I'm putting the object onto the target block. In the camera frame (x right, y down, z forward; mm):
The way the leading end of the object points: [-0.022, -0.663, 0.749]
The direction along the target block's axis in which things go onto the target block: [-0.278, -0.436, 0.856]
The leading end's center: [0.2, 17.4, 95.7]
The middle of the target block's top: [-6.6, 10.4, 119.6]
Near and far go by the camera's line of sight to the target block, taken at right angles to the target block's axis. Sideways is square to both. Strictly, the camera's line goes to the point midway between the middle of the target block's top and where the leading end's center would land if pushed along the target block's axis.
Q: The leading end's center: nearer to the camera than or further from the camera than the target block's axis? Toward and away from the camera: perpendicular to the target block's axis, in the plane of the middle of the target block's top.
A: nearer

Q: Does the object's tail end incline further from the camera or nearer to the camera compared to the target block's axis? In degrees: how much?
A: further, 9 degrees

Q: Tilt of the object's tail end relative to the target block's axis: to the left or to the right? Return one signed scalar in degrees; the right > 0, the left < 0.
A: -19
